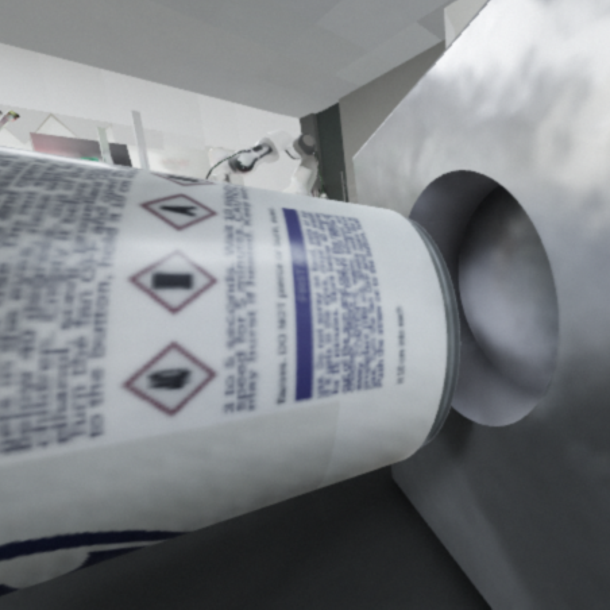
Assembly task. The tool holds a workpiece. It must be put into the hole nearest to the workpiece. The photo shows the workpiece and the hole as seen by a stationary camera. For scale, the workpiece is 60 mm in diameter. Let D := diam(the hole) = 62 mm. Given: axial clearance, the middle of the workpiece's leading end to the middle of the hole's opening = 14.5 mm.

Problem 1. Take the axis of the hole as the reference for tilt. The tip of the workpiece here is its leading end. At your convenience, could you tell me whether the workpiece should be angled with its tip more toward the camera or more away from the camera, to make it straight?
Toward

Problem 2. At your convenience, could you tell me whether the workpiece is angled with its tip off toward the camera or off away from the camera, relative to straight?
Away
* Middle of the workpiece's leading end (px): (388, 329)
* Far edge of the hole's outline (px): (403, 311)
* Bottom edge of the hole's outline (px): (479, 423)
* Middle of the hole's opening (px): (453, 299)
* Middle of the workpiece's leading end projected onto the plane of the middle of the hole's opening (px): (435, 318)

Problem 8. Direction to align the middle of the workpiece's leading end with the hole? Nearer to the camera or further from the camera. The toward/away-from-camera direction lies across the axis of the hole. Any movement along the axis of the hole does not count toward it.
Nearer

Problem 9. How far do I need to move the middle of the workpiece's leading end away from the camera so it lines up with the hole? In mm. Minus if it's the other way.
-10.6
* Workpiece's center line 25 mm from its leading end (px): (286, 336)
